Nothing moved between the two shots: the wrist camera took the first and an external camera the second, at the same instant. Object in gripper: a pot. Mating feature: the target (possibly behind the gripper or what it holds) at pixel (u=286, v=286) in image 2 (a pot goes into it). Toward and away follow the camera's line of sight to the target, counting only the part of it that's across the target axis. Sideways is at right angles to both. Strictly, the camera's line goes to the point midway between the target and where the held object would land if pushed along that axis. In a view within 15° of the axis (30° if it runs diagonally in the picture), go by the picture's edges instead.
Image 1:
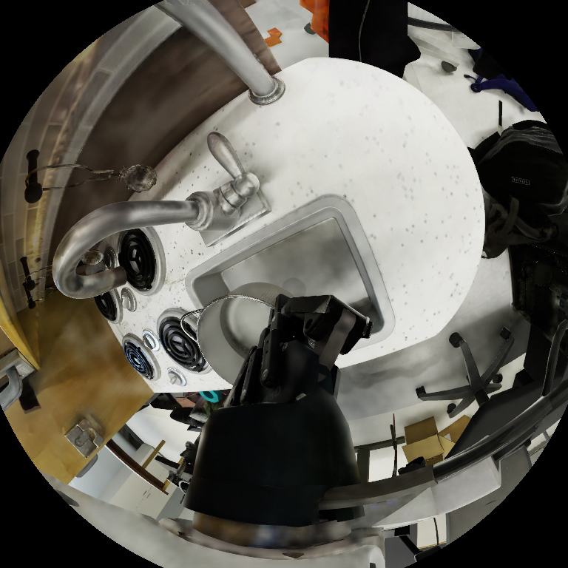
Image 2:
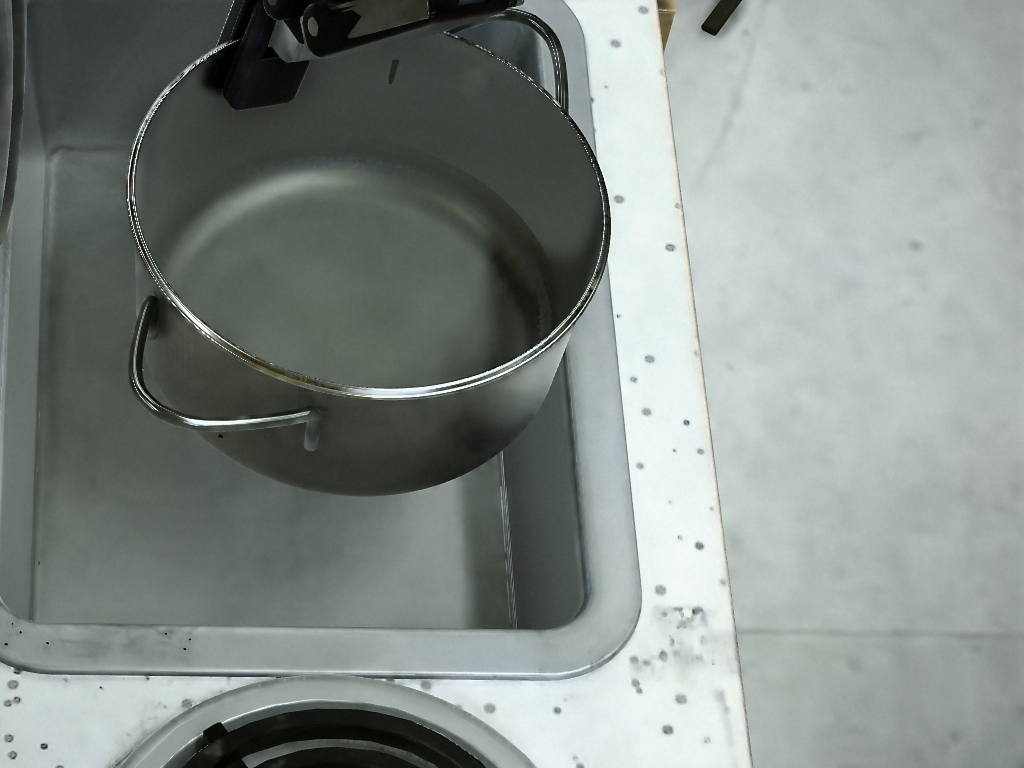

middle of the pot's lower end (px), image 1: (266, 324)
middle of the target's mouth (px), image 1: (278, 305)
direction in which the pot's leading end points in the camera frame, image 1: [0.25, -0.33, 0.91]
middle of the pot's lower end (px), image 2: (346, 335)
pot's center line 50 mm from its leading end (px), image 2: (366, 225)
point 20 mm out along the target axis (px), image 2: (292, 244)
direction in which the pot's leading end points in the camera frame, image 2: [-0.15, 0.58, 0.80]
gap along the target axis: 8.9 mm
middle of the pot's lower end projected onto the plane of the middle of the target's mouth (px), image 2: (343, 353)
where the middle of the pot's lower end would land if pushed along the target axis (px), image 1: (268, 320)
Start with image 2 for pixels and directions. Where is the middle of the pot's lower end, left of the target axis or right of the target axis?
right
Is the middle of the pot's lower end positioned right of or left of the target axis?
right
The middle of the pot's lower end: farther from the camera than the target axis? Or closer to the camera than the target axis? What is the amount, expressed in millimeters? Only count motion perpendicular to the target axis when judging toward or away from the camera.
closer, 20.3 mm
